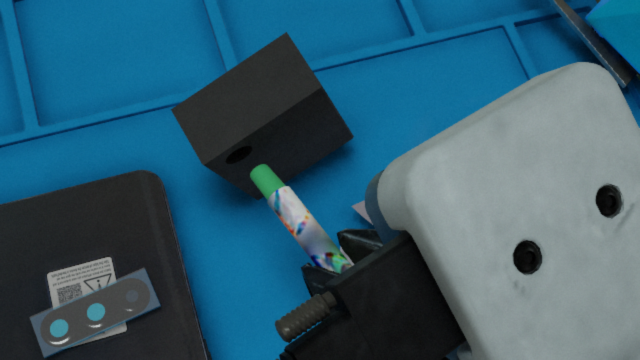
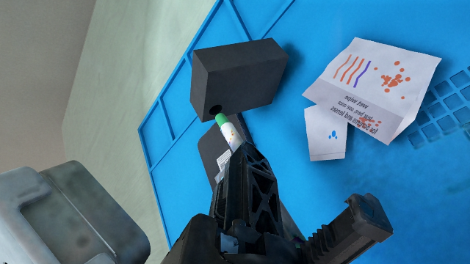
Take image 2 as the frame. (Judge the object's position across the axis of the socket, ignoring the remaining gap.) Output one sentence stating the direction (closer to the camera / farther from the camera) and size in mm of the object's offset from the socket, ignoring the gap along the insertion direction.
The object is 3.6 mm closer to the camera.
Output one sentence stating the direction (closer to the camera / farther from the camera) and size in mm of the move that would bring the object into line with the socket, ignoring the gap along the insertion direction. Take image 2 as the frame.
Move it 3.6 mm farther from the camera.
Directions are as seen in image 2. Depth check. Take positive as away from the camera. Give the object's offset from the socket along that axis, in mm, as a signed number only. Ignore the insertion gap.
-3.6
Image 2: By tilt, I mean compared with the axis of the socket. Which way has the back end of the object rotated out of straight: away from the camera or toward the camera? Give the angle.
Toward the camera, 8°
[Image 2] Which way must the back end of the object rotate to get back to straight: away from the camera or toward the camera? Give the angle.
Away from the camera, 8°
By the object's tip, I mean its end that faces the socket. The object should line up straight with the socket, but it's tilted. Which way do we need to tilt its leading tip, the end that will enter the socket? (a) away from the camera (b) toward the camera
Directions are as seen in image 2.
b
